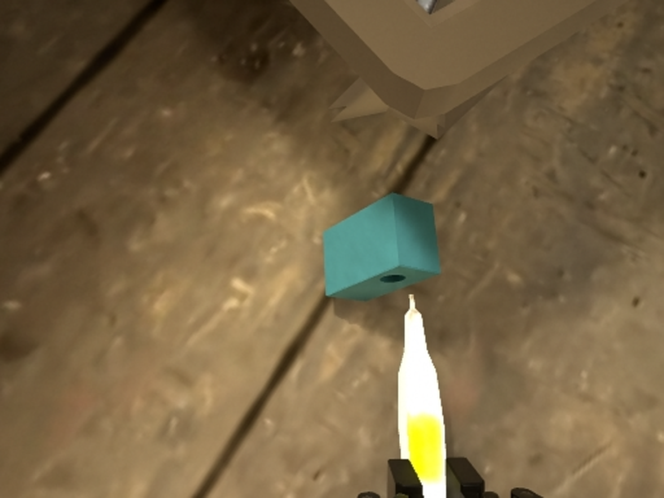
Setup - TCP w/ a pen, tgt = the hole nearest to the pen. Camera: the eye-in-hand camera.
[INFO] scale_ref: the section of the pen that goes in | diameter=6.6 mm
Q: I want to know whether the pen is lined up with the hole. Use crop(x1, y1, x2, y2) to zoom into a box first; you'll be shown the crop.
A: crop(360, 240, 490, 370)
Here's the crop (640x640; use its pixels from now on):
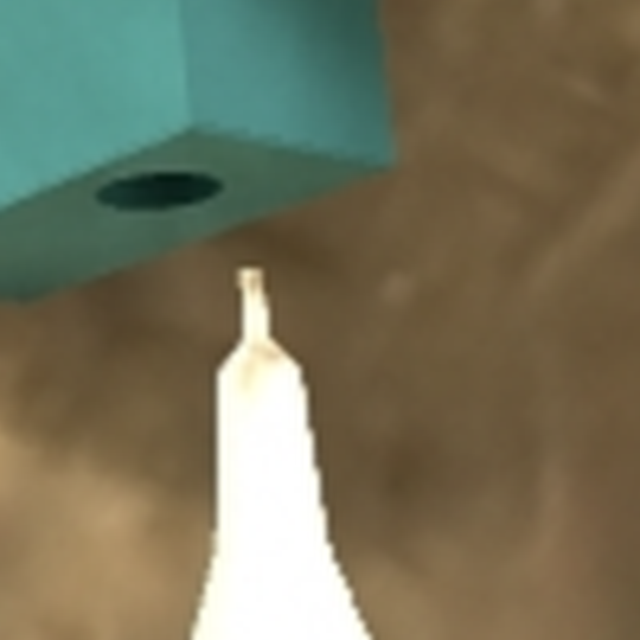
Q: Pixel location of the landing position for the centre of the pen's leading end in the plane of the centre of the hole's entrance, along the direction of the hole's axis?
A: [244, 200]
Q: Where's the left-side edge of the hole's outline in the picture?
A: [93, 197]
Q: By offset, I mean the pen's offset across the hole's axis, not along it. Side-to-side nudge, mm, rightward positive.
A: -6.4 mm
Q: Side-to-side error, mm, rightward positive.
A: 6.4 mm
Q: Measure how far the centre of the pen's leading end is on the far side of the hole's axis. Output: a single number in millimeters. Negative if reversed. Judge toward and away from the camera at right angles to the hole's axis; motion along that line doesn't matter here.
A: 4.2
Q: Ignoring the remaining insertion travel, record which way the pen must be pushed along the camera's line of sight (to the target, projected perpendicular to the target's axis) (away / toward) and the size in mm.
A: Toward, 4.2 mm
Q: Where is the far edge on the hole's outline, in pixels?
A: [161, 209]
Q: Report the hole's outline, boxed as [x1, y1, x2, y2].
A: [94, 172, 222, 210]
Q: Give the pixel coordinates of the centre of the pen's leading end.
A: [251, 271]
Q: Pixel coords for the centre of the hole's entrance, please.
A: [158, 191]
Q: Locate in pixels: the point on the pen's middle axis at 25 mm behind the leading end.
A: [276, 604]
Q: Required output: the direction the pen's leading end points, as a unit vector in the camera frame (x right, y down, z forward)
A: [-0.03, -0.94, 0.33]
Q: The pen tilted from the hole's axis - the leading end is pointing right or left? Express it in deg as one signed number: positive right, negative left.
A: 1
